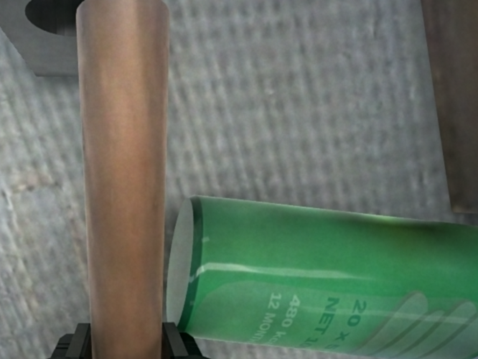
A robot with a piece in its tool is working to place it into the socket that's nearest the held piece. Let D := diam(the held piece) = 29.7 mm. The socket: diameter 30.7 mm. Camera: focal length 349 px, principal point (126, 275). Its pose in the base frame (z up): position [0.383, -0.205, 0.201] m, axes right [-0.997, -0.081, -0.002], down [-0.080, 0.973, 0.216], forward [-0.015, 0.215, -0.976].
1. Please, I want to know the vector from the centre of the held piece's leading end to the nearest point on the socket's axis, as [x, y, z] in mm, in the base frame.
[18.5, 1.5, -12.1]
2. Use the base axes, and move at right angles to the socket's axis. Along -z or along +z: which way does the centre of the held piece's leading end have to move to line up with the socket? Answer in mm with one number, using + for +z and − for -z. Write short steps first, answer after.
Move right ≈ -17.5 mm, along [-0.99, -0.08, -0.08]
Move farther from the camera ≈ 13.6 mm, along [0.08, 0.01, -1.00]
z: -17.5 × -0.08 + 13.6 × -1.0 = -12.2 mm
Final answer: -12.2
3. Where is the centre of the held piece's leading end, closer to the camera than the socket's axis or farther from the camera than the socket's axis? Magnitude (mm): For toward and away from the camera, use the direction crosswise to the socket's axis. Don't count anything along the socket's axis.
closer, 13.6 mm
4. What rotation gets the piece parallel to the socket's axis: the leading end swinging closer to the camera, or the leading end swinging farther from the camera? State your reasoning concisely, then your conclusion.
If it were straight, the piece would be seen about 65° from end-on
It's seen about 72° from end-on
Its rear end leans 72 - 65 = 7° farther from the camera, so its leading end points closer to the camera
Final answer: farther
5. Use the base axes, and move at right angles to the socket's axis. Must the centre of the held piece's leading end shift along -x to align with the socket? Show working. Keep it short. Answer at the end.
Move right ≈ -17.5 mm, along [-0.99, -0.08, -0.08]
Move farther from the camera ≈ 13.6 mm, along [0.08, 0.01, -1.00]
x: -17.5 × -0.99 + 13.6 × 0.08 = 18.4 mm
Final answer: no
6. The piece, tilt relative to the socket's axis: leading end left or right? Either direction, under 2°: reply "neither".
neither
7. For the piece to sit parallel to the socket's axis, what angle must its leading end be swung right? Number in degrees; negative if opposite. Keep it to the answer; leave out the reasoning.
1
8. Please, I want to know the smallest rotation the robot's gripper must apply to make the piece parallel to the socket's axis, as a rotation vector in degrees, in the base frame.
[7, 1, -1]
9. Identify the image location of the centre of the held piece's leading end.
(122, 9)
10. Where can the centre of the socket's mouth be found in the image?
(70, 17)
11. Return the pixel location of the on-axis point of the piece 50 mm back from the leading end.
(124, 173)
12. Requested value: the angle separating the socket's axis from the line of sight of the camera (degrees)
66°
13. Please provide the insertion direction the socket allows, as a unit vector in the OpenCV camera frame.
[0.00, -0.98, -0.22]
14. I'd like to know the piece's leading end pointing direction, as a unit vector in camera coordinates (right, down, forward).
[-0.01, -0.95, -0.33]
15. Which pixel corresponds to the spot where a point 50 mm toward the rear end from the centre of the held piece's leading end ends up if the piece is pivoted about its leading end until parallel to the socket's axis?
(122, 172)
